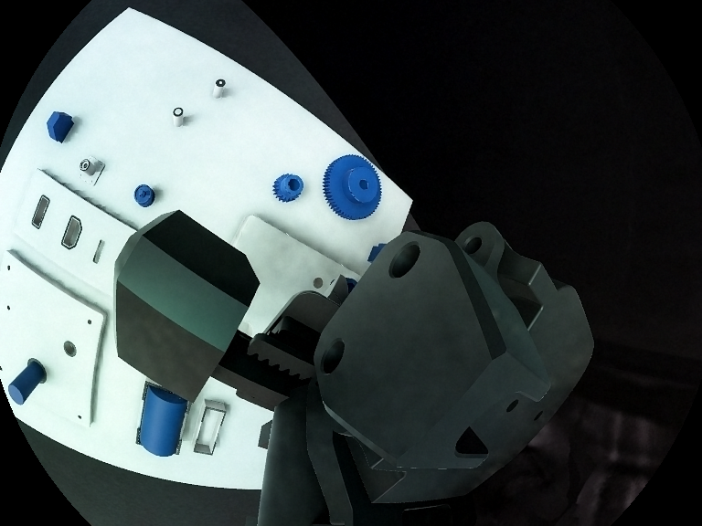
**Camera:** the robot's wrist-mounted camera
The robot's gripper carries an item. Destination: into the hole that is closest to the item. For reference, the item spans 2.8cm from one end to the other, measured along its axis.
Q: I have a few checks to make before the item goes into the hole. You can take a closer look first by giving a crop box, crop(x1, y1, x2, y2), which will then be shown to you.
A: crop(270, 240, 370, 340)
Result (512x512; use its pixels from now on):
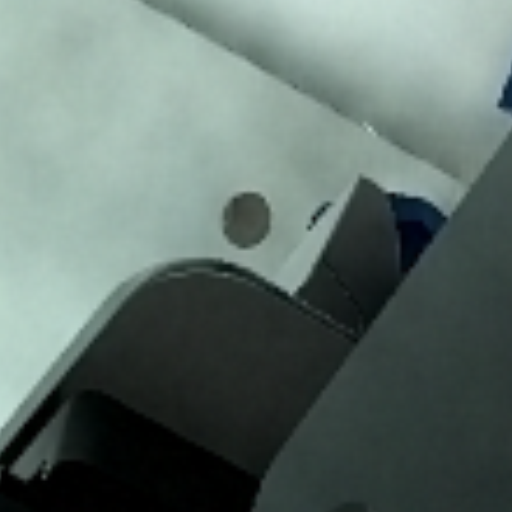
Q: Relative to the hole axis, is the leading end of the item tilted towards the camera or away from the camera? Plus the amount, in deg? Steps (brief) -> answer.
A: If it were straight, the item would be seen about 33° from end-on
It's seen about 20° from end-on
Its rear end leans 33 - 20 = 13° towards the camera, so its leading end points away from the camera
So: 13° away
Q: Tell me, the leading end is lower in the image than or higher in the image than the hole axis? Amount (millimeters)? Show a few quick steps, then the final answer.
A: Leading end at (333, 229), hole at (247, 220)
Gap along the axis ≈ 25.4 mm
Pushed straight in, it lands at (251, 205)
Its miss has a component of 14.8 px up in the image
Scale that way ≈ 6.22 px/mm
Offset = 14.8 / 6.22 = 2.4 mm
So: 2.4 mm higher
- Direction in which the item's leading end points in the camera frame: [-0.39, 0.00, 0.92]
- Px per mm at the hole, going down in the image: 6.2
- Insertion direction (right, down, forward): [-0.58, -0.08, 0.81]
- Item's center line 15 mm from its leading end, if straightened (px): (391, 245)
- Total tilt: 13°
